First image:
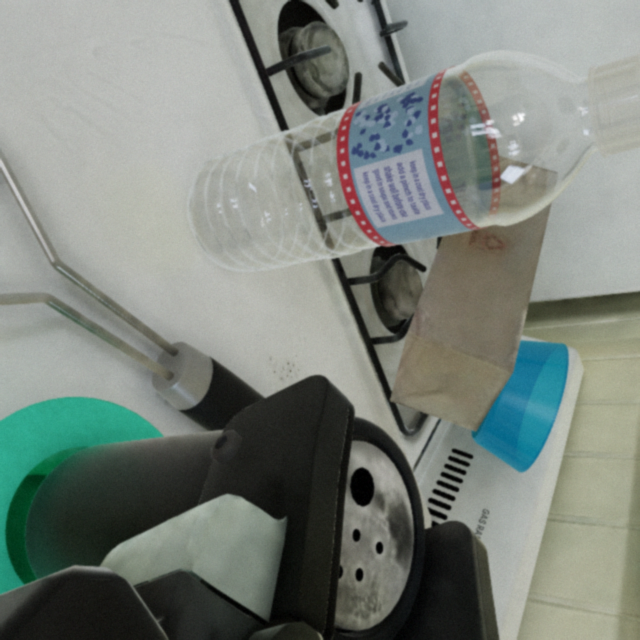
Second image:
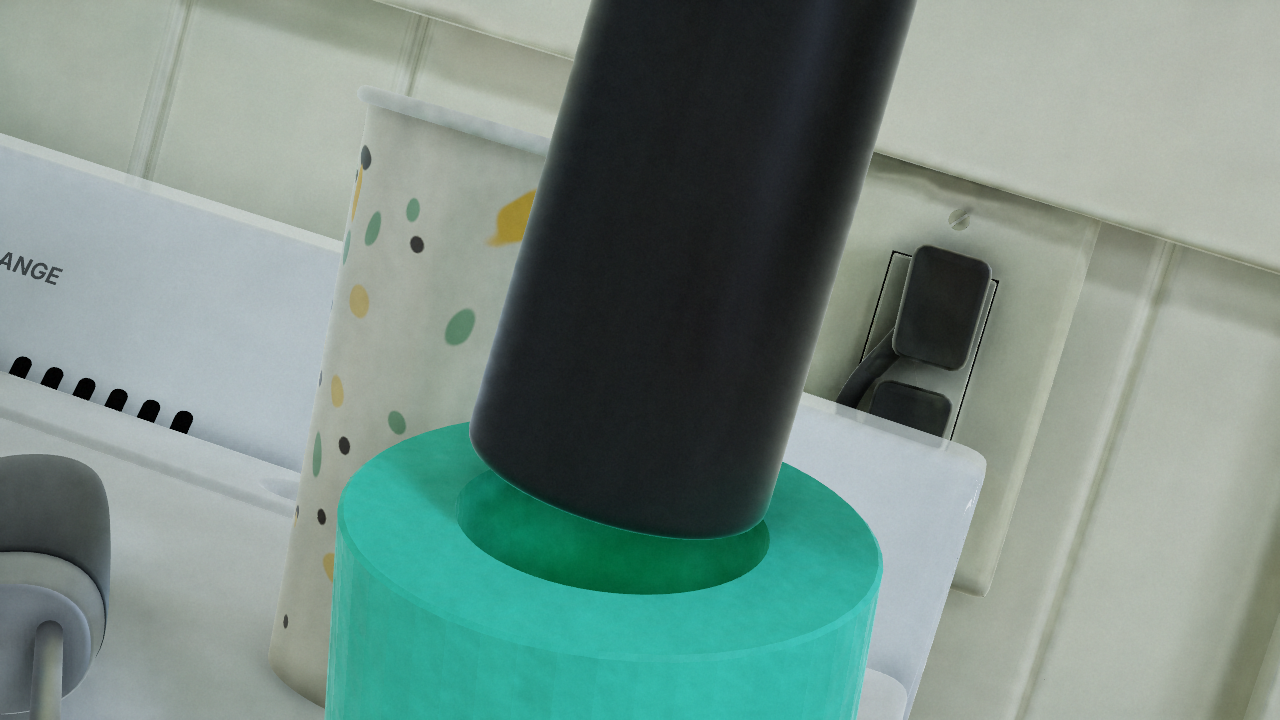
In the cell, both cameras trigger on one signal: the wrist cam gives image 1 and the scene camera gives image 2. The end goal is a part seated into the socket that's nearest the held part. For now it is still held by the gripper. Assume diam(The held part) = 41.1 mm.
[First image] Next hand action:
Swing the part's back end 10 degrees toward the top of the picture and 4 degrees to the far side, pivoting on its leading end. Move the part 1.2 mm toward the top of the picture and 1.4 mm to the near side. Then guide it straight in.
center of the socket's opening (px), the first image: (87, 521)
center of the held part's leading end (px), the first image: (102, 521)
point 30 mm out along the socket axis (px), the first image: (144, 500)
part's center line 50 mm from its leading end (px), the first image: (210, 525)
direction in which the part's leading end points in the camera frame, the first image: [-0.72, 0.22, 0.66]
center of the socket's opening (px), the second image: (613, 518)
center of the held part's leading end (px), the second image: (615, 478)
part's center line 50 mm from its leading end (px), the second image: (720, 116)
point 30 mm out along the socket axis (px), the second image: (638, 306)
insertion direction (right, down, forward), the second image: [-0.11, 0.93, 0.35]
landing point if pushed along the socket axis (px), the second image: (611, 512)
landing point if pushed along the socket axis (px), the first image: (93, 524)
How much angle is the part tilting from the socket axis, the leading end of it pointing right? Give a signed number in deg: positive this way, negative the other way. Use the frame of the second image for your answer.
-9
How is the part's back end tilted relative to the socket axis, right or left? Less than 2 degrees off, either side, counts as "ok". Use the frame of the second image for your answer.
right
